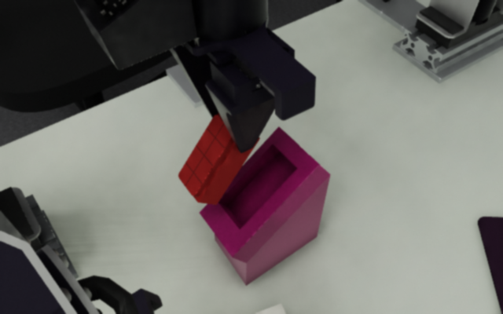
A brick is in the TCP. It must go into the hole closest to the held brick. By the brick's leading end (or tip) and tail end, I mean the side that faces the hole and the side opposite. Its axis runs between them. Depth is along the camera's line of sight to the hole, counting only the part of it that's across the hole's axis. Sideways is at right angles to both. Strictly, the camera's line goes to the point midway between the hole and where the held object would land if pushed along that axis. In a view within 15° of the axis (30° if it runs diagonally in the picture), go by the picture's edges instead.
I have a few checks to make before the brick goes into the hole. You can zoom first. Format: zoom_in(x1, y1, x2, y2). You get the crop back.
zoom_in(150, 60, 350, 260)
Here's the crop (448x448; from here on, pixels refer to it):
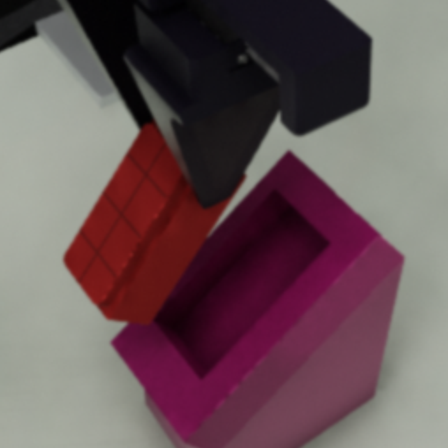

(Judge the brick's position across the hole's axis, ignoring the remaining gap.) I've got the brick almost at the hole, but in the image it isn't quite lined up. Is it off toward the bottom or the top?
top

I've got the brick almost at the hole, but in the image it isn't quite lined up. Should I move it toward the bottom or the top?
bottom

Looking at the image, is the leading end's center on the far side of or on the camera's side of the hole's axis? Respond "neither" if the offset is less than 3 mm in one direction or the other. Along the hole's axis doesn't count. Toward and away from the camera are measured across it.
Far side

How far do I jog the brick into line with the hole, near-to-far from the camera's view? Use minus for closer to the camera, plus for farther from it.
-14 mm

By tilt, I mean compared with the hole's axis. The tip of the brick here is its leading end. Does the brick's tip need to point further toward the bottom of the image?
Yes

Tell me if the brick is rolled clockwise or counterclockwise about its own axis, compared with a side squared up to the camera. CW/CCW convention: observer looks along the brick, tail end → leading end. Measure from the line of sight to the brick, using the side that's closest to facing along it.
Clockwise

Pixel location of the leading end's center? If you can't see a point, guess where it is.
(172, 225)

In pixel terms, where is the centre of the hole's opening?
(238, 282)

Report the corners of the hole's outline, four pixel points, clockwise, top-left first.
(274, 188), (330, 243), (201, 380), (152, 319)

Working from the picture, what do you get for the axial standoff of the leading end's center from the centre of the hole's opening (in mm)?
31 mm

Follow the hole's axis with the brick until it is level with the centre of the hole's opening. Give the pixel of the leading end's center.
(219, 255)

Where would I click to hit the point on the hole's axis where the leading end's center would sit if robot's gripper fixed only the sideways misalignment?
(192, 252)

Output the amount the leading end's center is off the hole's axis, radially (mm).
15 mm
